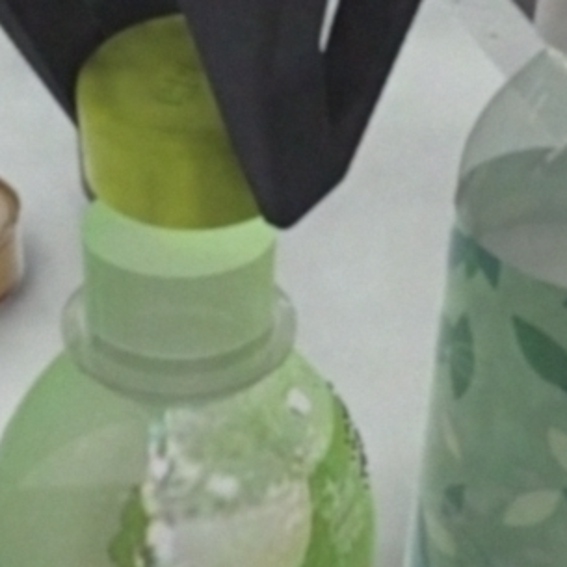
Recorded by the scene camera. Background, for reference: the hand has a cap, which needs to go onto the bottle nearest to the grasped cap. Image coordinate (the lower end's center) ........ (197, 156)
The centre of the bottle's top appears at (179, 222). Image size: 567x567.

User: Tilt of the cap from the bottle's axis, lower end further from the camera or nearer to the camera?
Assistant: further
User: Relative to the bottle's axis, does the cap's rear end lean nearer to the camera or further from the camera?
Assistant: nearer
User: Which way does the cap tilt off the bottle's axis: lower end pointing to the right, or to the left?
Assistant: right
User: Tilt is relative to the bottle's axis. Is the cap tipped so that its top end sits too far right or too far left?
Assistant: left
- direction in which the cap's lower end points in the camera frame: [0.02, 0.75, 0.66]
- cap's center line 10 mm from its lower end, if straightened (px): (197, 87)
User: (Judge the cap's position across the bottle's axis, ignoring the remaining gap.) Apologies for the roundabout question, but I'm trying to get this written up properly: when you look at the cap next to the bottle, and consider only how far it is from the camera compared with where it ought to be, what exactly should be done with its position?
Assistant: Move it closer to the camera
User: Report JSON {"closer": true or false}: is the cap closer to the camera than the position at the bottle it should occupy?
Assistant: {"closer": false}
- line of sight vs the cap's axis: 52 deg
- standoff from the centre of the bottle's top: 6 mm
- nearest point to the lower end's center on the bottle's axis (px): (178, 184)
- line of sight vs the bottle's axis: 59 deg
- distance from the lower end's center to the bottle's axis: 8 mm
